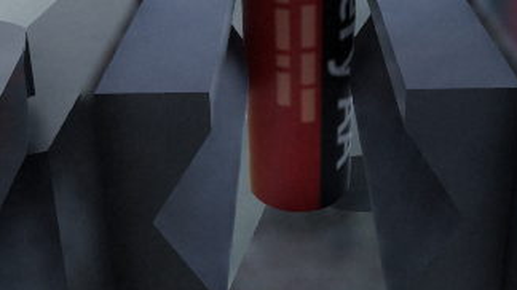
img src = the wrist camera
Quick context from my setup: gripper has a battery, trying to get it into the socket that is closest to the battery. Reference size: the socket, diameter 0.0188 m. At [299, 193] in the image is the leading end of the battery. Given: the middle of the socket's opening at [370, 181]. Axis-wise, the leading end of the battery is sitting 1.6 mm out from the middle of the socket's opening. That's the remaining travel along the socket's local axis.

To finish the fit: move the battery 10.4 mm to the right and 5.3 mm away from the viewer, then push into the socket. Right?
Not yet. Swing the battery's back end 5° to the left and 6° away from the viewer, pivoting on its leading end. Then make that move, and guide it straight in.
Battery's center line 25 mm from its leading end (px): [298, 27]
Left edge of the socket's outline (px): [306, 186]
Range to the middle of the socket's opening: 13.5 cm
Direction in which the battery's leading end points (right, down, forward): [0.02, 0.81, 0.58]
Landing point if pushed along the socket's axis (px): [300, 203]
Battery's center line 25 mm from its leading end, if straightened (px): [283, 20]
